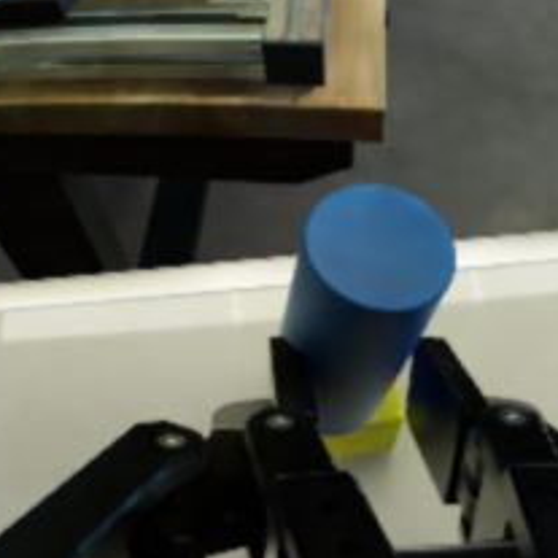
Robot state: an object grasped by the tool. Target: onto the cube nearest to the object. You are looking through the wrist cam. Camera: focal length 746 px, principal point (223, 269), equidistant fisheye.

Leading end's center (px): (327, 382)
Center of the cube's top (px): (343, 378)
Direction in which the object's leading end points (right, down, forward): [-0.06, 0.55, 0.83]
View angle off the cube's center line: 22°
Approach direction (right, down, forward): [0.11, 0.51, 0.85]
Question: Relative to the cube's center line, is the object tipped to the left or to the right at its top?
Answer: Right
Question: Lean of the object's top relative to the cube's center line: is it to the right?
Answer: Yes
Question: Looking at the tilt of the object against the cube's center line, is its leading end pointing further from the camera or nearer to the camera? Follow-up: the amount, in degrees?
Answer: Nearer, 4°
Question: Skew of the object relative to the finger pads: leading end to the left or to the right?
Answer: Left
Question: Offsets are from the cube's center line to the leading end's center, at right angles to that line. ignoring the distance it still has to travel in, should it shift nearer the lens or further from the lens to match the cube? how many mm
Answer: further from the lens, 3.8 mm
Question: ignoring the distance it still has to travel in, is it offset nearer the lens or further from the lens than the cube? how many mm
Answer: nearer the lens, 3.8 mm
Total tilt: 11°
